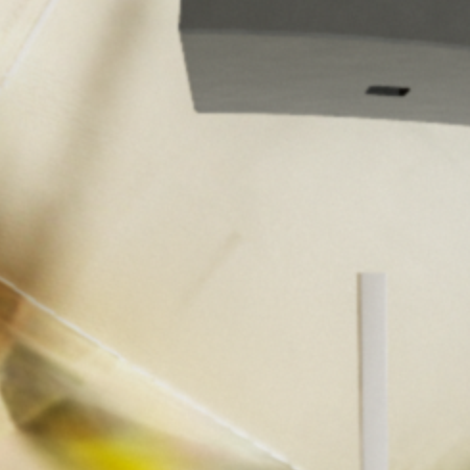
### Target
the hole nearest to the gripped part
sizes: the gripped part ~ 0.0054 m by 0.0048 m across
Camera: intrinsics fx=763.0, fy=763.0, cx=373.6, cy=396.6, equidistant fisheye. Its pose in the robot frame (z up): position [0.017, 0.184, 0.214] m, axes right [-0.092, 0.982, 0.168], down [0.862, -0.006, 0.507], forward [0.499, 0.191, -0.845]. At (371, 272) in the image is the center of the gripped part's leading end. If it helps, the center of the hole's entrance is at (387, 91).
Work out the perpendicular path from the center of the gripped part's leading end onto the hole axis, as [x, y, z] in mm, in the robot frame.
[-2.8, 0.7, 7.1]
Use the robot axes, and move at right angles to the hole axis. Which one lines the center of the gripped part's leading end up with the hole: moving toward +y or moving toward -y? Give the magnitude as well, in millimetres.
1 mm +y
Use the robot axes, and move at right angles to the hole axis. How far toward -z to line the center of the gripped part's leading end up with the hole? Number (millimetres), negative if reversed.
-7
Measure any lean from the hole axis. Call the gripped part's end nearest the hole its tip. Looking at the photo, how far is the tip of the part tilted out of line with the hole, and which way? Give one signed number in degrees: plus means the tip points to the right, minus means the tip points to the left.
-2°
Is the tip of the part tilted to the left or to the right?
The tip is tilted to the left.
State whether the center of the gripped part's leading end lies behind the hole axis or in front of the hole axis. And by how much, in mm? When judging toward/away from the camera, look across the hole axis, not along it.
7 mm behind
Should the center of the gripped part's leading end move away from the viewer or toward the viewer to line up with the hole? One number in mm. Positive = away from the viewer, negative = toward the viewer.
-7
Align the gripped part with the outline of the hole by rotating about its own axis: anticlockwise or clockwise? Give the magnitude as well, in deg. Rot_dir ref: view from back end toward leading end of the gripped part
Can't tell exactly from this view: somewhere between 25° clockwise and 7° anticlockwise. A closer look or another angle would help.
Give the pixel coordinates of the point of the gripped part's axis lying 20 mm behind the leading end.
(372, 375)
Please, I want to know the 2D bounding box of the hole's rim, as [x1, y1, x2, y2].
[363, 85, 412, 96]
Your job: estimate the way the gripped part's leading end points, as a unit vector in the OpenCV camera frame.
[-0.01, -0.99, -0.16]
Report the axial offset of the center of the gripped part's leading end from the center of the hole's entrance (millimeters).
34
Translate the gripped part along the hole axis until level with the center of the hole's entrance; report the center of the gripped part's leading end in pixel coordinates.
(375, 99)
